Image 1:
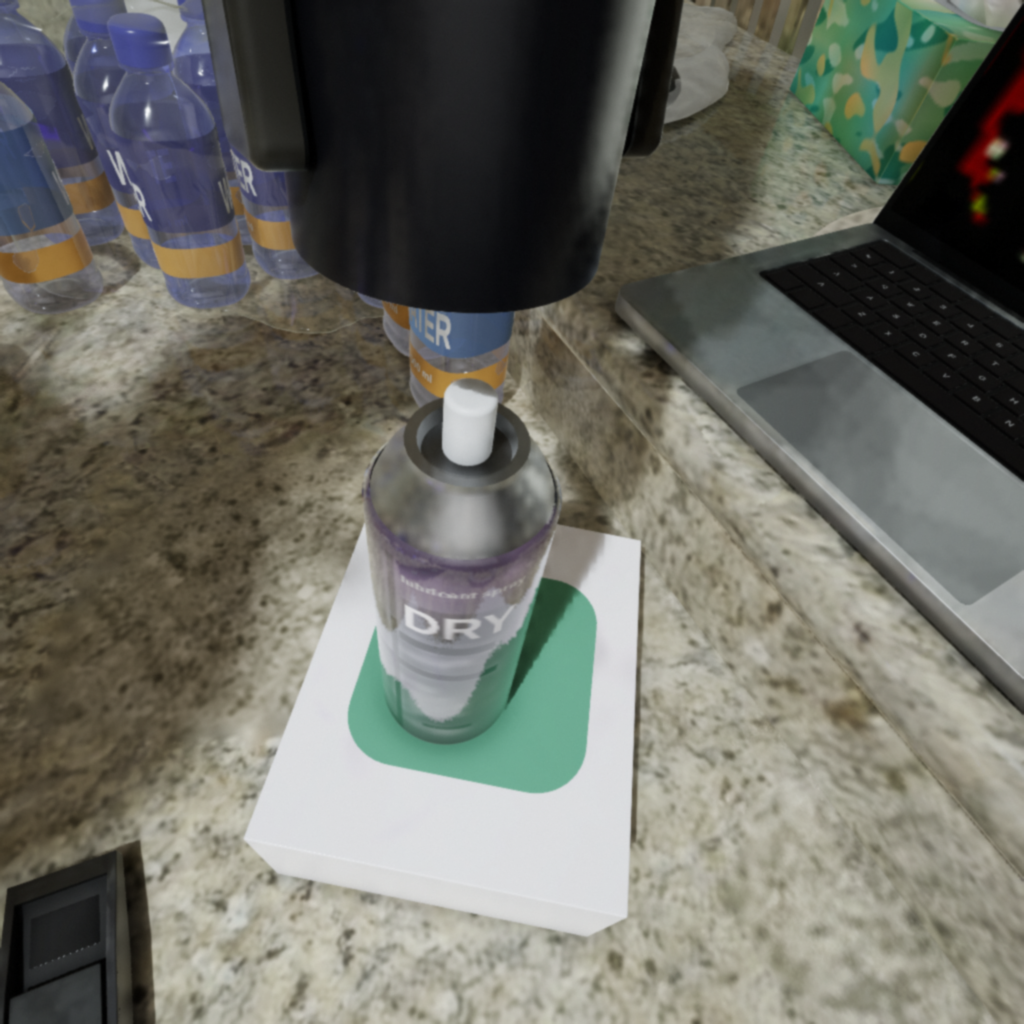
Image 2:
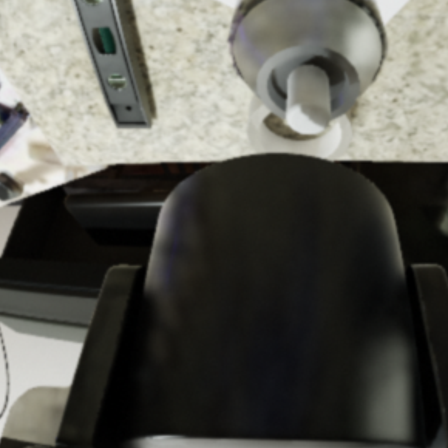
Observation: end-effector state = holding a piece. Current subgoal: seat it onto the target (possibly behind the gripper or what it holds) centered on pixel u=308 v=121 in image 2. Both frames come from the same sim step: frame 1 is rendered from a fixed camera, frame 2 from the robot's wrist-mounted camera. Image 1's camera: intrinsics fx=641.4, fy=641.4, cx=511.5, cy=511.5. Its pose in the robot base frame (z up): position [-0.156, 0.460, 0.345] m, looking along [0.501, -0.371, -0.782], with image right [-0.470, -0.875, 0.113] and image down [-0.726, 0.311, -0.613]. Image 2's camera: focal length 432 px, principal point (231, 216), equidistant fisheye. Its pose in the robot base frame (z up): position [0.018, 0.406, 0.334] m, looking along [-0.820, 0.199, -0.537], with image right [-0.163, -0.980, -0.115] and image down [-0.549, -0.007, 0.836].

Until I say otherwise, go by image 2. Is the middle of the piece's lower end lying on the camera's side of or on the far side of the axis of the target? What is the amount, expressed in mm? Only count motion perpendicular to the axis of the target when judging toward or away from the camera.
0 mm

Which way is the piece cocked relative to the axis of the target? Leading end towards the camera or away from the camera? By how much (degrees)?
6° away

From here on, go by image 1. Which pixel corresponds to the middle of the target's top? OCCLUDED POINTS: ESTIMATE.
(471, 393)

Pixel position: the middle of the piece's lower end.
(449, 240)

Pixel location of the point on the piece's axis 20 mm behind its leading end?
(457, 105)

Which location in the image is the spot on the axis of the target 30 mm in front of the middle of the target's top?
(482, 268)

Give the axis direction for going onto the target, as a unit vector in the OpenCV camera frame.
[-0.11, 0.61, 0.78]

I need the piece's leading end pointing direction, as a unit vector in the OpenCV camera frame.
[-0.12, 0.71, 0.70]

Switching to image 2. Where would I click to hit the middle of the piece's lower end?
(276, 240)

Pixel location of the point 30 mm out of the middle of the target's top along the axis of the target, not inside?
(307, 215)

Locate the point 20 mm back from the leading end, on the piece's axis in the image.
(275, 324)

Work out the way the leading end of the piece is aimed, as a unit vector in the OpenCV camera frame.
[0.06, -0.77, 0.63]

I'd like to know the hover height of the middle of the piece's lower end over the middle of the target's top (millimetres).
37

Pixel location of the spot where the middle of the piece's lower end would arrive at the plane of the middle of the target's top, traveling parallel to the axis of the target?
(283, 121)

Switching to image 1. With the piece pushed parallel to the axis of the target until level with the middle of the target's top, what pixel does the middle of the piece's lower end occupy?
(443, 400)

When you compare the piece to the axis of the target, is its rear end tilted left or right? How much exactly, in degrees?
1° right
